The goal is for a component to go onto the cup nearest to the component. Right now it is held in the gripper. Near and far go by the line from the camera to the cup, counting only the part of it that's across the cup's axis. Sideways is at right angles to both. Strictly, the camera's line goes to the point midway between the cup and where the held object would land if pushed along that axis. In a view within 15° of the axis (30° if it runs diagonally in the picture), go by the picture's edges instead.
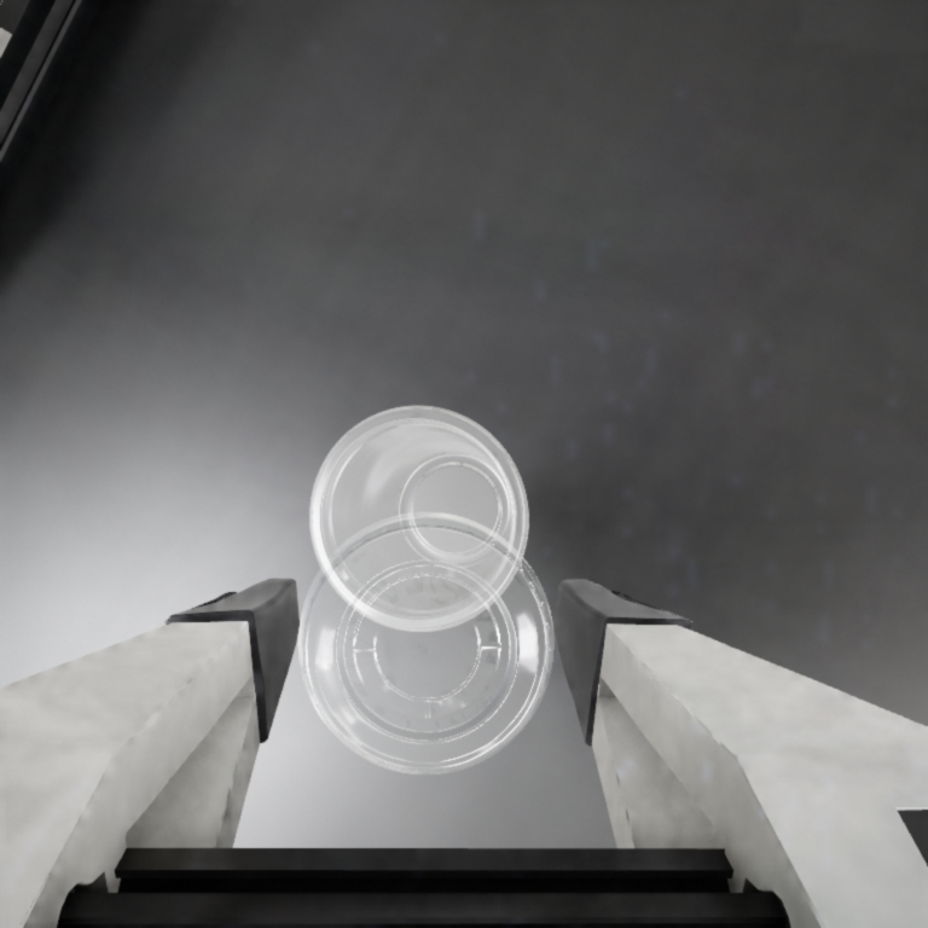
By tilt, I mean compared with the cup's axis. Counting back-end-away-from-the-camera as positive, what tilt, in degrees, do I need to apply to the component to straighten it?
13 degrees
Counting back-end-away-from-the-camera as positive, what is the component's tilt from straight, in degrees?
-13 degrees
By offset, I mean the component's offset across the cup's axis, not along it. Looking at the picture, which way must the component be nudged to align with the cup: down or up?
Up
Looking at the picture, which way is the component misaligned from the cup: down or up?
Down
